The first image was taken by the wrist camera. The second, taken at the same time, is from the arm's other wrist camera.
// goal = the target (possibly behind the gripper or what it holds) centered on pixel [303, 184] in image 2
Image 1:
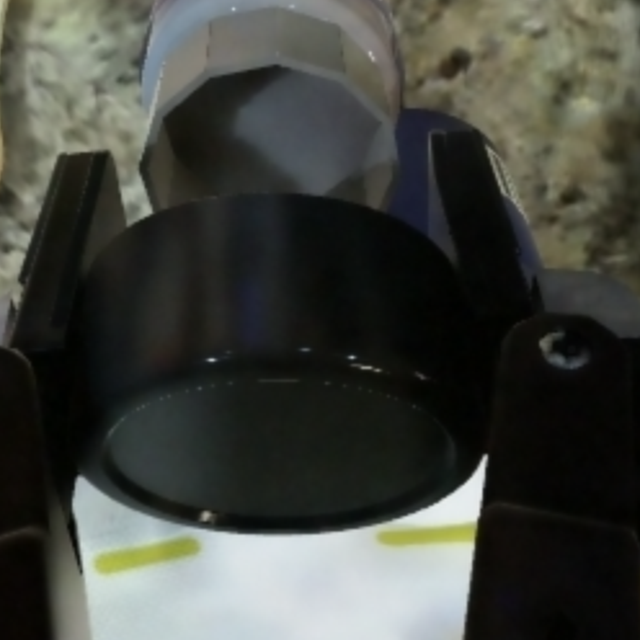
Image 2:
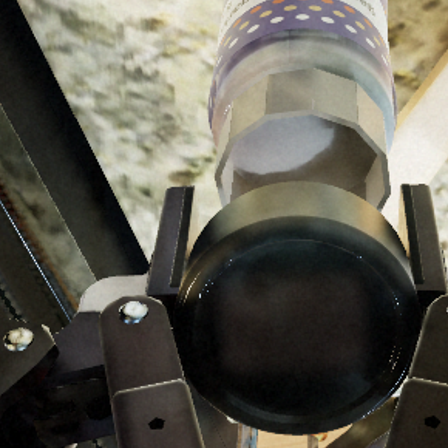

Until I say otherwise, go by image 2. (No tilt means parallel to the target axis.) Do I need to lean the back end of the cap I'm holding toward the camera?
No.
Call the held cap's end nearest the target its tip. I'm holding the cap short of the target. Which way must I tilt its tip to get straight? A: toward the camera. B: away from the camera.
A
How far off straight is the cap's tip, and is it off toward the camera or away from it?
17°, away from the camera
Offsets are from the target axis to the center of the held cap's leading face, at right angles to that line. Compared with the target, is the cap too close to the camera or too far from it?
Too far
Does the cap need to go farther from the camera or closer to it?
Closer to the camera, by 2 mm.
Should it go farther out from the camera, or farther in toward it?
Farther in toward the camera, 2 mm.
